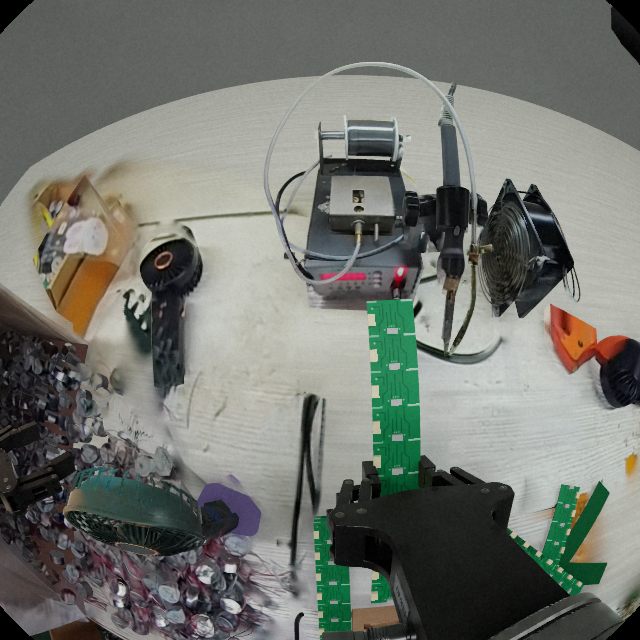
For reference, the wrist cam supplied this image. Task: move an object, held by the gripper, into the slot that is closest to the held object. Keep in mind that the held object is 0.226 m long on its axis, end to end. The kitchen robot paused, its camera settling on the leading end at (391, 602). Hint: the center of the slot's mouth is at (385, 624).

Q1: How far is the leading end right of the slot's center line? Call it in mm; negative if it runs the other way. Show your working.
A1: Leading end at (391, 602), slot at (385, 624)
Gap along the axis ≈ 30.3 mm
Pushed straight in, it lands at (390, 626)
Its miss has a component of 5.0 px right
Scale that way ≈ 1.27 px/mm
Offset = 5.0 / 1.27 = 3.9 mm
=> 3.9
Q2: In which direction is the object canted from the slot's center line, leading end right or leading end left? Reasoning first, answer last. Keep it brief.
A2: Leading end at (391, 602)
50 mm back along its center line: (394, 553)
If it were straight, that would be at (392, 553)
The difference has a component of 2.1 px right
At about 1.46 px/mm, that's 2.1 / 1.46 = 1.4 mm
Its back end leans asin(1.4 / 50) = 2° that way, so its leading end points left
=> left
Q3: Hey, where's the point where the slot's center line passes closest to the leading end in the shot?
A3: (386, 601)
